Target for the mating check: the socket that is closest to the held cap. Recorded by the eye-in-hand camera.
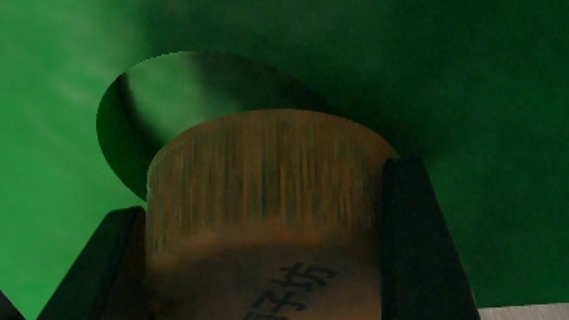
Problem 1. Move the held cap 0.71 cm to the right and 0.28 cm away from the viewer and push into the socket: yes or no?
No. That move goes the wrong way. Tilt the held cap's rear end 12° to the left and 8° toward the viewer, pivoting on its leading end. Move the held cap 0.71 cm to the left and 0.28 cm away from the viewer. Then slide it straight in.
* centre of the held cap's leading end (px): (275, 181)
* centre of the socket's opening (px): (222, 151)
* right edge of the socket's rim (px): (349, 182)
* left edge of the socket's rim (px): (96, 119)
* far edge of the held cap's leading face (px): (253, 241)
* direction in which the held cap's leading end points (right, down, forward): [0.00, -0.85, 0.52]
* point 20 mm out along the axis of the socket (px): (187, 280)
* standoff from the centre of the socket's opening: 0.52 cm
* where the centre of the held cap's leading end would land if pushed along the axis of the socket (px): (282, 150)
